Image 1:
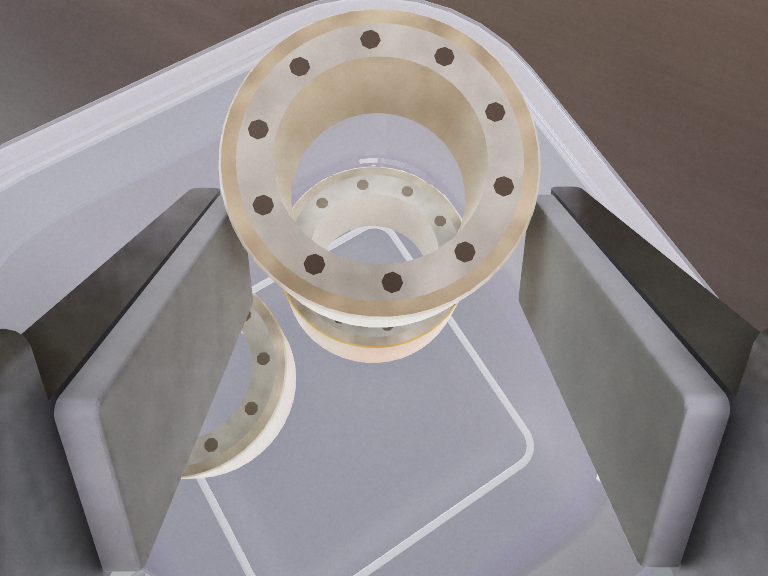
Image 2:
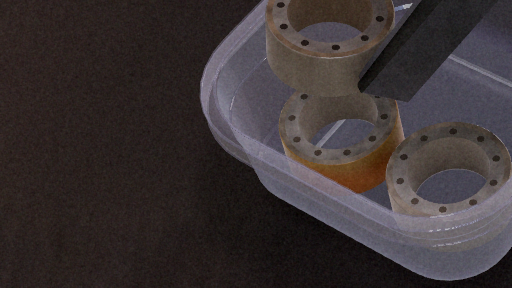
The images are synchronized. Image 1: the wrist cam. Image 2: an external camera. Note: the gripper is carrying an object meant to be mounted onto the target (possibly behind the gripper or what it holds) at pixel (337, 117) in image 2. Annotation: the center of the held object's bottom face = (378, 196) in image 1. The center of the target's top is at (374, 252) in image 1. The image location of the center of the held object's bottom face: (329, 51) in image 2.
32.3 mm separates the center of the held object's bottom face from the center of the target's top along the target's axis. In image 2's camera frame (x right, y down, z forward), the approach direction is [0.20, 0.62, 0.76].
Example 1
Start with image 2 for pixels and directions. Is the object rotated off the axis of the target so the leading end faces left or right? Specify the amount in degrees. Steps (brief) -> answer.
Leading end at (329, 51)
10 mm back along its center line: (329, 29)
If it were straight, that would be at (324, 31)
The difference has a component of 5.6 px right
At about 3.14 px/mm, that's 5.6 / 3.14 = 1.8 mm
Its top leans asin(1.8 / 10) = 10° that way, so its leading end points left
Answer: 10° left
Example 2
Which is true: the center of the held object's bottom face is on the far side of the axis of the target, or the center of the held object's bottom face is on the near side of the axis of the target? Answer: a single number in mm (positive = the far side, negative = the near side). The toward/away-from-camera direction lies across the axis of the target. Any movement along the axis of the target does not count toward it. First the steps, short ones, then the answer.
Image 2: leading end at (329, 51), target at (337, 117)
Image 1: leading end at (378, 196), target at (374, 252)
Let g be the gap along the axis, d the offset away from image 2's camera, and s the offset to the right in image 2
s ≈ 3.0 mm
In image 2 it looks 21.2 mm out along the axis: 0.65 g + 0.76 d = 21.2
In image 1 it looks 0.0 mm across the axis (right is positive): 1.0 d - 0.09 s = 0.0
Solving: g = 32.3 mm, d = 0.3 mm
Answer: 0.3
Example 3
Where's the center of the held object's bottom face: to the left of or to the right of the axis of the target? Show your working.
Leading end at (329, 51), target at (337, 117)
Gap along the axis ≈ 32.3 mm
Pushed straight on, it lands at (346, 114)
Its miss has a component of 8.8 px right
Scale that way ≈ 2.96 px/mm
Offset = 8.8 / 2.96 = 3.0 mm
Answer: Right
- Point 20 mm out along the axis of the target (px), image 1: (377, 212)
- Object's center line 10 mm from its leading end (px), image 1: (379, 176)
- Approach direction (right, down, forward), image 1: [-0.04, 0.30, 0.95]
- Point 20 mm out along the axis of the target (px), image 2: (327, 79)
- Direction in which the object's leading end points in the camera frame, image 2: [0.03, 0.66, 0.75]
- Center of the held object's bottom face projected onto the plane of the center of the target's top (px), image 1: (373, 265)
